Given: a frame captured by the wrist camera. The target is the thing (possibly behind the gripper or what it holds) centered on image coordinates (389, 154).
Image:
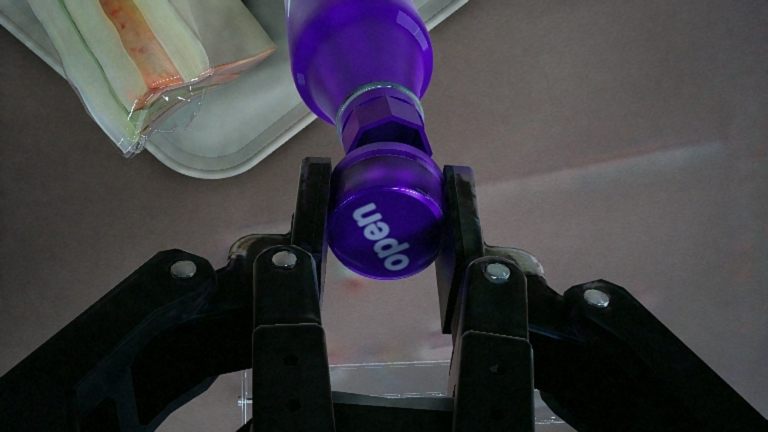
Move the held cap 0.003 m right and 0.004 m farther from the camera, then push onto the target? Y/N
No. Swing the held cap's rear end 8° right, pivoting on its leading end. Then make that move, and guide it straight on.
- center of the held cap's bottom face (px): (387, 193)
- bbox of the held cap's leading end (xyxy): [327, 141, 447, 241]
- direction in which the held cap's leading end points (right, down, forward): [0.01, -0.58, 0.82]
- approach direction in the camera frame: [-0.14, -0.57, 0.81]
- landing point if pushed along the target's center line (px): (374, 145)
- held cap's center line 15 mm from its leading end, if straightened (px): (396, 229)
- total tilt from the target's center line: 9°
